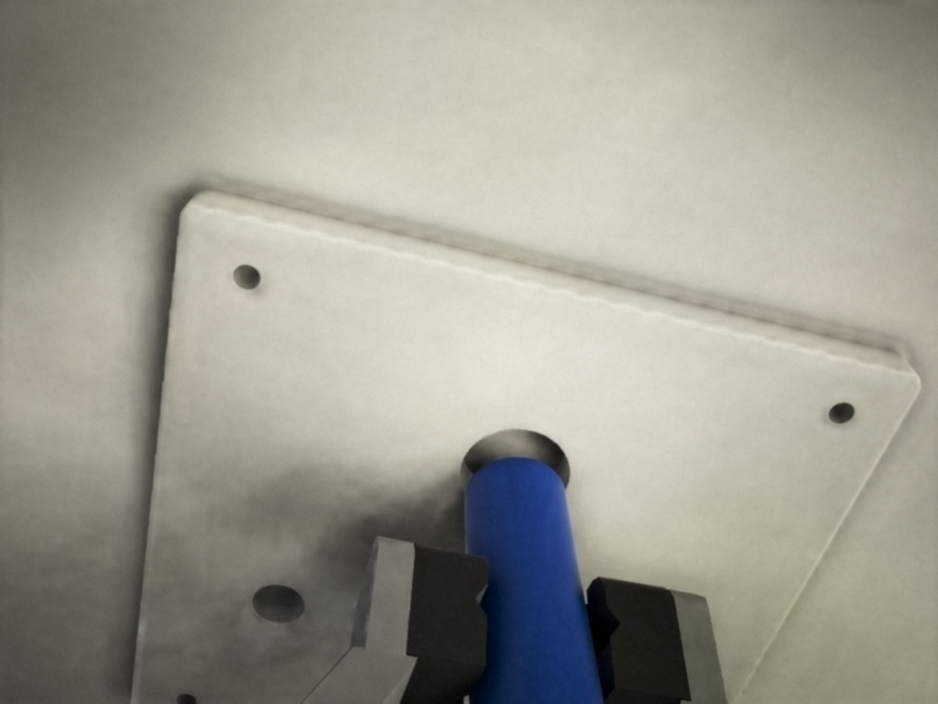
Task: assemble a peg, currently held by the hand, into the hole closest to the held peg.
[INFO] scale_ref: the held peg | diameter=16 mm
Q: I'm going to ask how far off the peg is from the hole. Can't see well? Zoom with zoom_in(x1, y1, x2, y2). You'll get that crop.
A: zoom_in(310, 294, 720, 704)
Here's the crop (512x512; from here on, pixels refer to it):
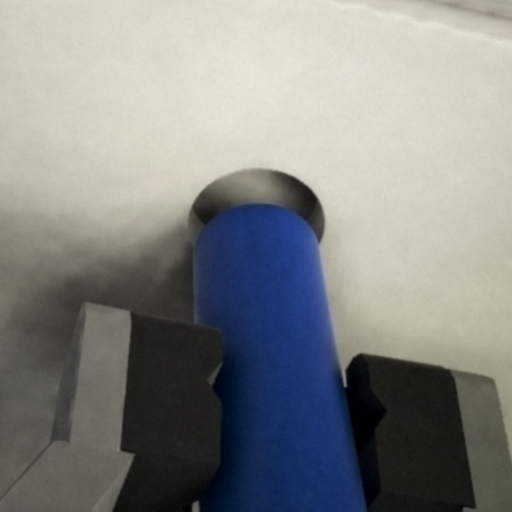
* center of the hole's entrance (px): x=256, y=225
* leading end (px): x=255, y=252
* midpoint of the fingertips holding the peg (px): x=271, y=360
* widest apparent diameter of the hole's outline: 135 px
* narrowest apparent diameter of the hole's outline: 108 px
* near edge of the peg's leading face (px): x=252, y=201
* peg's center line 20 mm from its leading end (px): x=267, y=365
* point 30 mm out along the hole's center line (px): x=266, y=402
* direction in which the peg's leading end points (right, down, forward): [-0.02, -0.49, 0.87]
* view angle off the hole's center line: 37°
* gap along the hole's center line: 1.6 mm
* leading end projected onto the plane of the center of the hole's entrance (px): x=255, y=244
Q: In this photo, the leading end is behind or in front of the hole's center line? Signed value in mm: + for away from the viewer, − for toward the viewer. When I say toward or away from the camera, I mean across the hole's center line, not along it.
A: 3.0
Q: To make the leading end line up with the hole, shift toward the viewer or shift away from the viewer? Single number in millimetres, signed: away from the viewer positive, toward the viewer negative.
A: -3.0
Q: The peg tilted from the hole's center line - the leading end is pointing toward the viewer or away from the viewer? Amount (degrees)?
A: 0°
